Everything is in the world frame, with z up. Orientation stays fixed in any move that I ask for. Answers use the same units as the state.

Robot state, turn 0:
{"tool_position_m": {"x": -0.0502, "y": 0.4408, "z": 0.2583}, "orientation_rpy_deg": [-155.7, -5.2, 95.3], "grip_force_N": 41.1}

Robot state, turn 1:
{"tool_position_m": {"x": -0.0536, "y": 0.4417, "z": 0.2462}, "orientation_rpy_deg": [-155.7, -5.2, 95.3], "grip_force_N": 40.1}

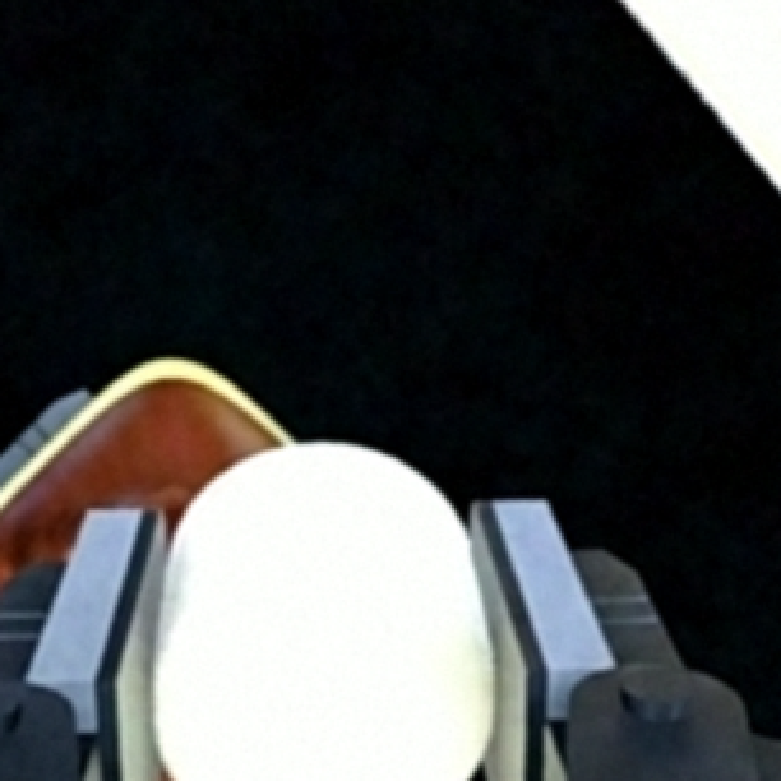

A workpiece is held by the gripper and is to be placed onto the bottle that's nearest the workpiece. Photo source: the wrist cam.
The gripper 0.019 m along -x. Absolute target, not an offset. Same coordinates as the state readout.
{"x": -0.0726, "y": 0.4417, "z": 0.2462}

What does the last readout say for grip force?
40.1 N
